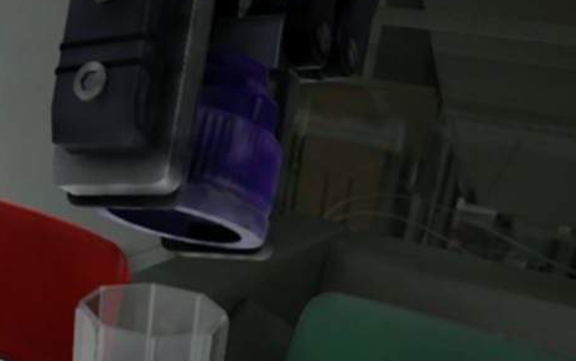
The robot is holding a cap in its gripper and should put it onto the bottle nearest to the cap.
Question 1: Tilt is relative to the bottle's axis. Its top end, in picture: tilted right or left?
right
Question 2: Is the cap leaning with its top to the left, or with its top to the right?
Top to the right
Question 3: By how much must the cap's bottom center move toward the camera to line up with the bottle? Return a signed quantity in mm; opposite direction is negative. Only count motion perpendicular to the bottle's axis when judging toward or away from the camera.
6.3
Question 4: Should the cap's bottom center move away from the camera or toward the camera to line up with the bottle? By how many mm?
Toward, 6.3 mm
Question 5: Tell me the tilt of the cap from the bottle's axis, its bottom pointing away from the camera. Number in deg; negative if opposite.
-26
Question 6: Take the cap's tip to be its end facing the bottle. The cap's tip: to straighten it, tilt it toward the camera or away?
Away, by 26°.
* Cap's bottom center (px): [173, 224]
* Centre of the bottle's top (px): [154, 308]
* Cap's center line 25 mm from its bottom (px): [205, 87]
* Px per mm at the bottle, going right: 5.7
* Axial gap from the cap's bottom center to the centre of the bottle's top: 13.7 mm
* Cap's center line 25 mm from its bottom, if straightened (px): [187, 75]
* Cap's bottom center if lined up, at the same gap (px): [161, 233]
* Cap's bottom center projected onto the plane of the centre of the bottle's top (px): [166, 297]
